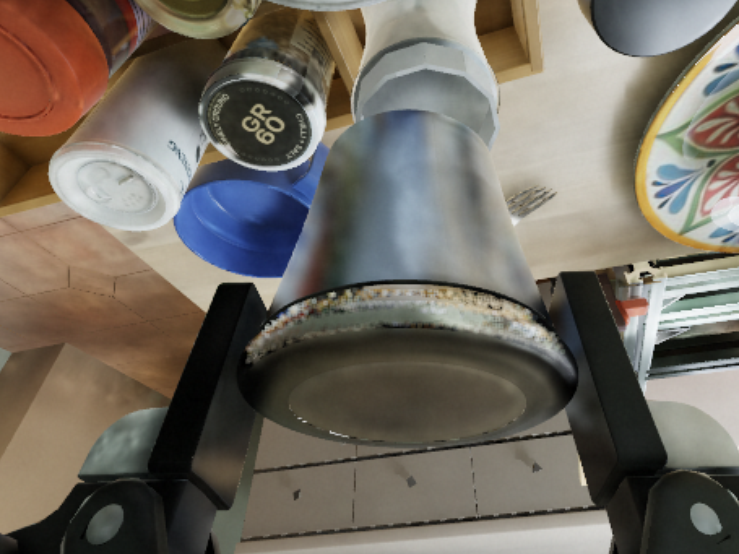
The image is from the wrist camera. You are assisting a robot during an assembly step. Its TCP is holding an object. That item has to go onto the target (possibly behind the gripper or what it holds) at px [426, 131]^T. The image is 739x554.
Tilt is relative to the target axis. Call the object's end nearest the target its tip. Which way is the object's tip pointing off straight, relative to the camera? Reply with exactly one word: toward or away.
toward
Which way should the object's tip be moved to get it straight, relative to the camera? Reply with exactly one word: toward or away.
away
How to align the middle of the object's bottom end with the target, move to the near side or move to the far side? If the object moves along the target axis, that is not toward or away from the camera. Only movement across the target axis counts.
near side
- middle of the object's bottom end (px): x=409, y=178
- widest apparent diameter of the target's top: 146 px
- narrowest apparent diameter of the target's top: 119 px
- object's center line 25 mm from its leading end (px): x=408, y=249
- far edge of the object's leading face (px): x=412, y=232
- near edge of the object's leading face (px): x=404, y=108
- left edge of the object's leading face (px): x=325, y=181
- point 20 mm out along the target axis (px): x=429, y=176
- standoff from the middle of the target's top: 15.1 mm
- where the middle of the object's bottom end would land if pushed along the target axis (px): x=408, y=145
